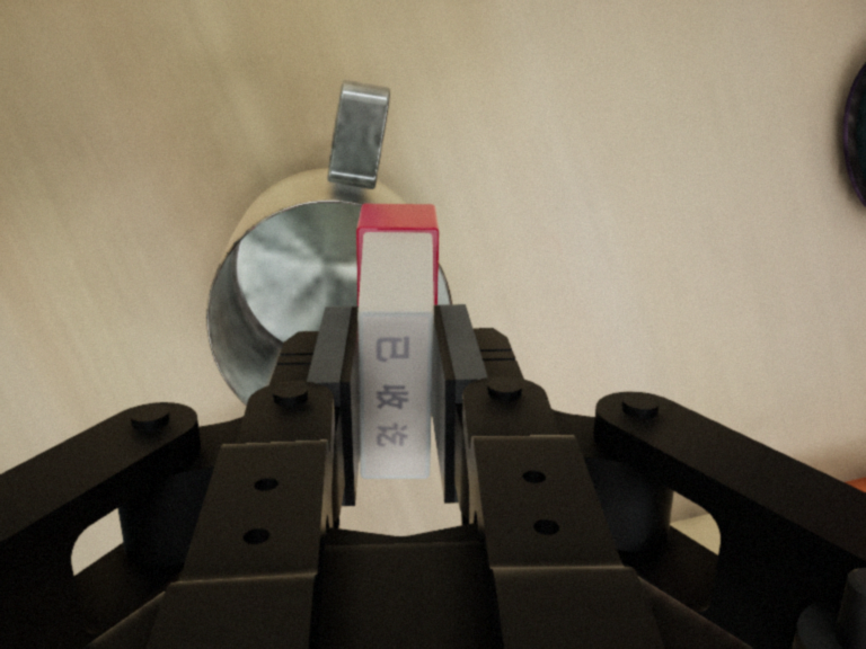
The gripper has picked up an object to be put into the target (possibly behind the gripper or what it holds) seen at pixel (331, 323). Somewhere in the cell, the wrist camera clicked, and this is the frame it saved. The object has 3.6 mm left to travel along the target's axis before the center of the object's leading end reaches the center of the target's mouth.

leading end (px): x=398, y=278
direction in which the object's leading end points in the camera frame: [-0.03, -0.37, 0.93]
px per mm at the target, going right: 4.0
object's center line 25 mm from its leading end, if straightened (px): x=407, y=300
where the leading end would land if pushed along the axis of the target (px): x=397, y=276
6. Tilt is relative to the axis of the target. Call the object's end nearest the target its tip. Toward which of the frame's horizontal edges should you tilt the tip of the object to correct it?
Toward the bottom edge
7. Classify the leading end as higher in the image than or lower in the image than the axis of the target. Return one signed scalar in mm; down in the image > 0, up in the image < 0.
-12
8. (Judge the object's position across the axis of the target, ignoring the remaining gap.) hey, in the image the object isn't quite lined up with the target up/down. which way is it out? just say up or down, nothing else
up
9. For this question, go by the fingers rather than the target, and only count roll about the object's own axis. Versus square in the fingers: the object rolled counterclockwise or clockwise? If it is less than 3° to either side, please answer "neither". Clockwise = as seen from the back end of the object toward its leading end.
neither
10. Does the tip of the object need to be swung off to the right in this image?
No.
